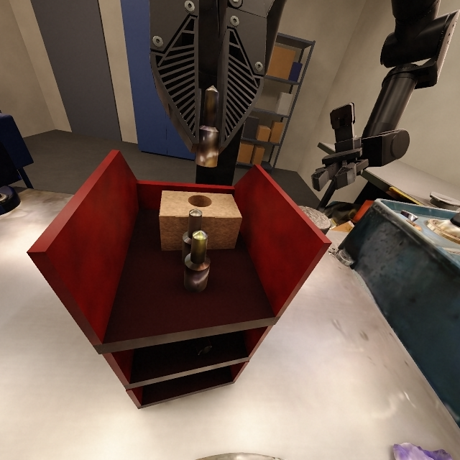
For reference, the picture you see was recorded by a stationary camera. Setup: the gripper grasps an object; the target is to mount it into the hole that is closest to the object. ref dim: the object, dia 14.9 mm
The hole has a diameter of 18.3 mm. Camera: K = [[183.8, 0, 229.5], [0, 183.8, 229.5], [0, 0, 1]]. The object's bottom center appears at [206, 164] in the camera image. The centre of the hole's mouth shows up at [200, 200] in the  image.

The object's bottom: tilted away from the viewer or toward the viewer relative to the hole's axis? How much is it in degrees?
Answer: toward, 6°

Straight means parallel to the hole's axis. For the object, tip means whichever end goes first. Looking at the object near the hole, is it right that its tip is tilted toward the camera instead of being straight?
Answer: Yes

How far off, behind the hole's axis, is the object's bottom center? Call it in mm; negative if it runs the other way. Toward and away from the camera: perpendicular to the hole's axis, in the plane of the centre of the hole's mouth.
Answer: 4.8

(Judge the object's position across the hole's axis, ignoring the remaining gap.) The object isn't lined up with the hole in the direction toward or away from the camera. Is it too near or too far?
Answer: Too far
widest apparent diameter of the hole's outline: 24 px
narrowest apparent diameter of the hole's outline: 12 px
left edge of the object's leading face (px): [195, 162]
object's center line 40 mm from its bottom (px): [212, 95]
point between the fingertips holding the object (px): [207, 148]
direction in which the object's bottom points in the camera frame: [-0.15, 0.83, 0.53]
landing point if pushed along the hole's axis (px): [203, 198]
